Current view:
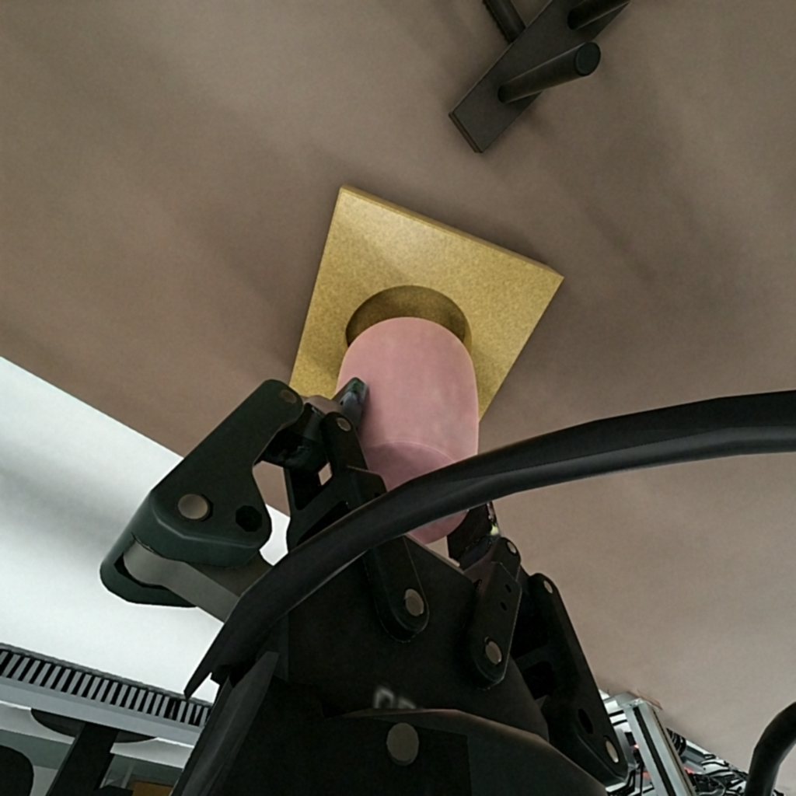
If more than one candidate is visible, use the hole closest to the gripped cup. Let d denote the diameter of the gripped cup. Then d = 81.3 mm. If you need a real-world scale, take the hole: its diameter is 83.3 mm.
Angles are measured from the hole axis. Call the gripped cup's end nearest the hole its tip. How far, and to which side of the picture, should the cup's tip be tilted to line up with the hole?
3.8° to the left
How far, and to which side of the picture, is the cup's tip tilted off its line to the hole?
3.8° to the right
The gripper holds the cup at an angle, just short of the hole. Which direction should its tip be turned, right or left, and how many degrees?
Left, 3.8 degrees
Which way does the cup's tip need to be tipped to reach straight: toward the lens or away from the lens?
Toward the lens, by 5.7°.
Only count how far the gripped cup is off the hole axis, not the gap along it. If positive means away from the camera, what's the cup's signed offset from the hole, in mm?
+10.3 mm
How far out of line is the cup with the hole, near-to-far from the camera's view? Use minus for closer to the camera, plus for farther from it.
+10.3 mm
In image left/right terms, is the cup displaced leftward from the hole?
Yes
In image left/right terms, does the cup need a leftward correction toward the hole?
No
